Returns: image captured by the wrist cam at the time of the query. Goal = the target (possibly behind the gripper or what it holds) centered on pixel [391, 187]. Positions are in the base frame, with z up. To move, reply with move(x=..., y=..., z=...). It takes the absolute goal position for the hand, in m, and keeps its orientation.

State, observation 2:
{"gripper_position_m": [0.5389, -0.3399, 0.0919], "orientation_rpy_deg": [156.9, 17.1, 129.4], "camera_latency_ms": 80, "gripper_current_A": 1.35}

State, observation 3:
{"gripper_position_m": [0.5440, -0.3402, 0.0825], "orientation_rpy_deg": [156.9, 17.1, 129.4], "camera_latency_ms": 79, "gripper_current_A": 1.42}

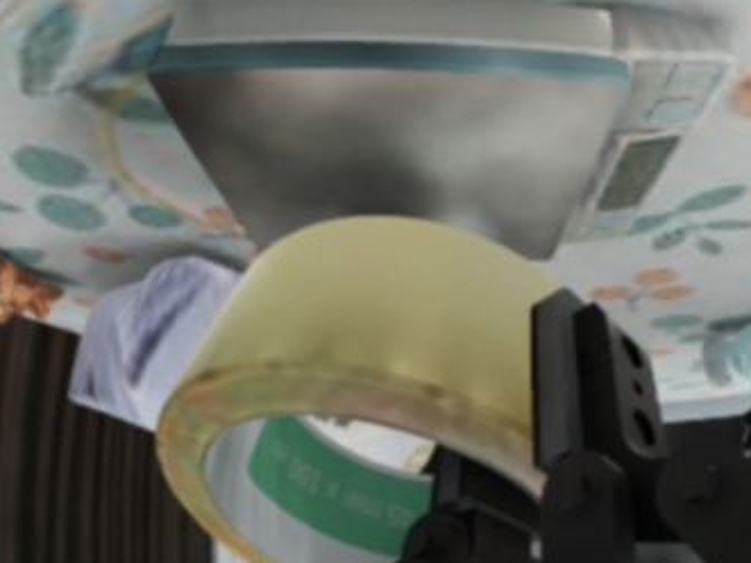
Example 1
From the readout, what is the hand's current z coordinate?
0.0825

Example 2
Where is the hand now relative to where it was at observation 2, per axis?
[0.0051, -0.0003, -0.0094]

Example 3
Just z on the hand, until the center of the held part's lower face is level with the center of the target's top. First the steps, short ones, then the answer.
Now at [0.5440, -0.3402, 0.0825]
Move by [0.0000, 0.0000, -0.0467]
x: 0.5440 + 0.0000 = 0.5440
y: -0.3402 + 0.0000 = -0.3402
z: 0.0825 - 0.0467 = 0.0358
Answer: move(x=0.5440, y=-0.3402, z=0.0358)
